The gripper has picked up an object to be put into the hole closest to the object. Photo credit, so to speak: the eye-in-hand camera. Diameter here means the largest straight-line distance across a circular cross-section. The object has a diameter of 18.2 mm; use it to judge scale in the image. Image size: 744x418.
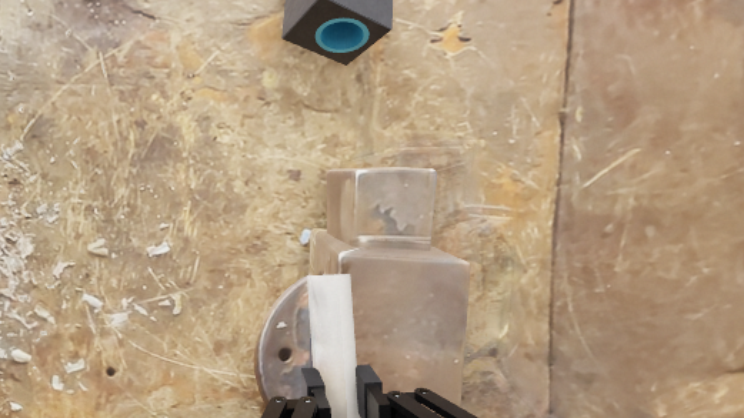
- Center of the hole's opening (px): (341, 36)
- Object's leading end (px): (328, 274)
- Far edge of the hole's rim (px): (341, 49)
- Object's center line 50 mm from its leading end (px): (336, 392)
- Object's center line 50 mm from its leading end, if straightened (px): (321, 396)
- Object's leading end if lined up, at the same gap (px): (327, 273)
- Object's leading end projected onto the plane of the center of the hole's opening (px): (342, 36)
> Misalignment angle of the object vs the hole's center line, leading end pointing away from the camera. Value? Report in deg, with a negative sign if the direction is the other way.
-11.6
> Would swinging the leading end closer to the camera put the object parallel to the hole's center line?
No
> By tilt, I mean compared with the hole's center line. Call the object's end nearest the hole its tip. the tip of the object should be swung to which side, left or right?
right
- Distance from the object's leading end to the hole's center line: 0.2 mm
